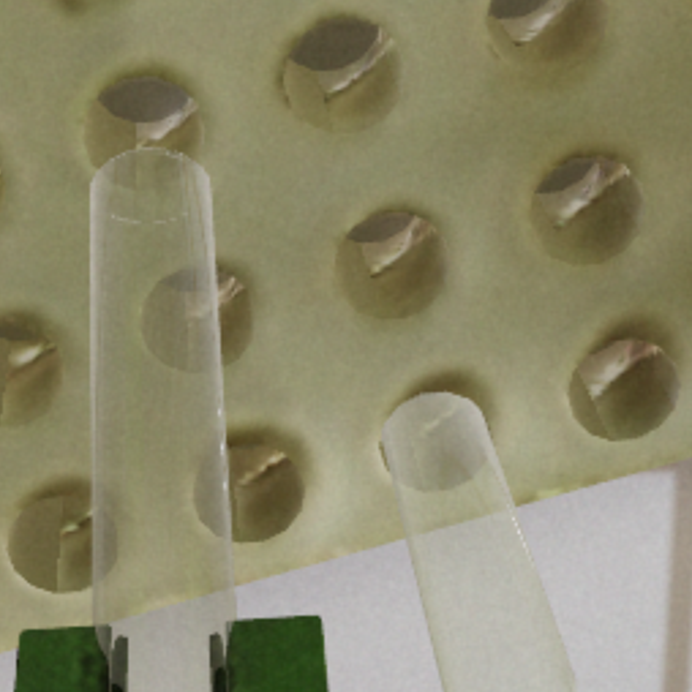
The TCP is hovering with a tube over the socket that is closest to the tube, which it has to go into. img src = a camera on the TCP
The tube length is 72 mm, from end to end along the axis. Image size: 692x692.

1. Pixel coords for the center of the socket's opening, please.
[144, 134]
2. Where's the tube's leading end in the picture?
[150, 186]
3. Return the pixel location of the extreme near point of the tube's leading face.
[150, 144]
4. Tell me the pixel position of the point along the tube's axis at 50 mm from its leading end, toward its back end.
[166, 672]
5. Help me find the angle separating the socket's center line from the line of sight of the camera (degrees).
20°
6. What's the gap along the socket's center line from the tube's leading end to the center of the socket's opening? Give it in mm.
14.6 mm
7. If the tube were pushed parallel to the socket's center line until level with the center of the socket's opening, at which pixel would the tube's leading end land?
[149, 134]
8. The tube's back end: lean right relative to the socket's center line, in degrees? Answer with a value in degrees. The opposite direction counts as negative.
1
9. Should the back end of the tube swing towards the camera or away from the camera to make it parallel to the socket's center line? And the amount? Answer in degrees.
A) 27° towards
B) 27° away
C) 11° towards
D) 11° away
A
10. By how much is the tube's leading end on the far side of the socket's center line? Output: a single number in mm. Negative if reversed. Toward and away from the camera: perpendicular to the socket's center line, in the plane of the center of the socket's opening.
0.0
